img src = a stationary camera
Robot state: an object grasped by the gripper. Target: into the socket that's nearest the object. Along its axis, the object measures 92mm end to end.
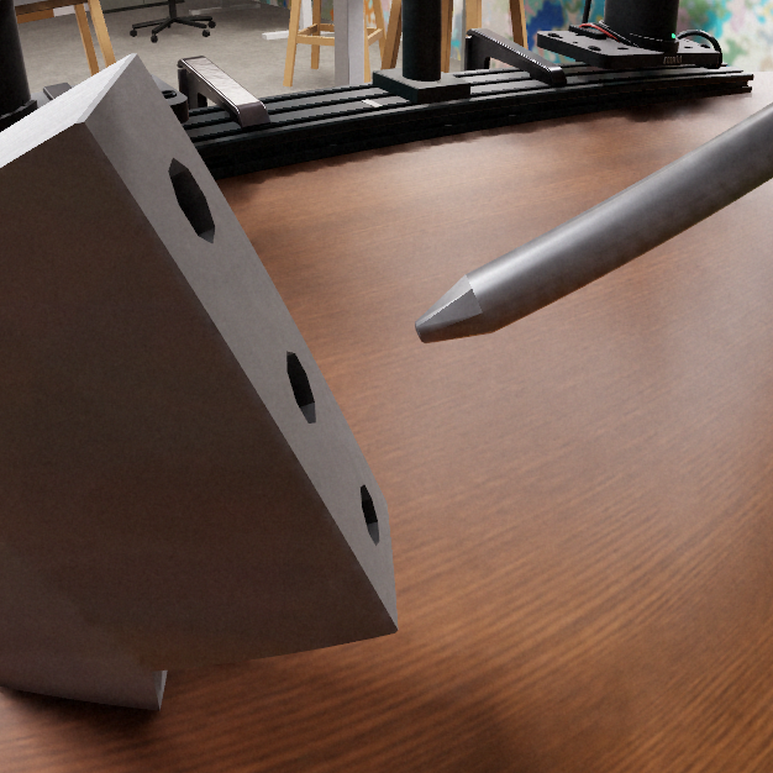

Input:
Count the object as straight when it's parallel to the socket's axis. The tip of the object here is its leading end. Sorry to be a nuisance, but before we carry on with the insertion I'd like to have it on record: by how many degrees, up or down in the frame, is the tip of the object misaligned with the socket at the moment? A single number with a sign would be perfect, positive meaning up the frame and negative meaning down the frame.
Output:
-5°
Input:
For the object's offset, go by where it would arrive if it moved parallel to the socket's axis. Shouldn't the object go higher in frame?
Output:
No
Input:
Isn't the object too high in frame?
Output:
Yes
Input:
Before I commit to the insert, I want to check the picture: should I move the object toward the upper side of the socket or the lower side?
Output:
Move it toward the lower side in the picture.
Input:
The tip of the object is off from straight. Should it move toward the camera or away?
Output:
toward
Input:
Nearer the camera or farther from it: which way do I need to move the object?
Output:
Farther from it.
